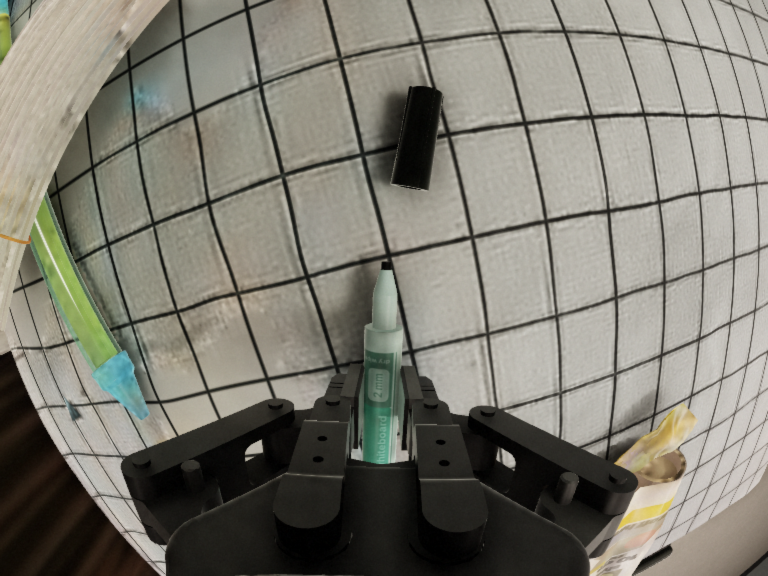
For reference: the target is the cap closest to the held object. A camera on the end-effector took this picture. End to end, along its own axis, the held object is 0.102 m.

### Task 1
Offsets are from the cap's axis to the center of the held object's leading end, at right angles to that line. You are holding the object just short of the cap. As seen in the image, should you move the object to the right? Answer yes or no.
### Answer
Yes
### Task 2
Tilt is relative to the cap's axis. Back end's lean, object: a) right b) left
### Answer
a
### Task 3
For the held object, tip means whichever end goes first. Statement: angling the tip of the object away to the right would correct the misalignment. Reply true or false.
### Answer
true
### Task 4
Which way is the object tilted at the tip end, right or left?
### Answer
Left
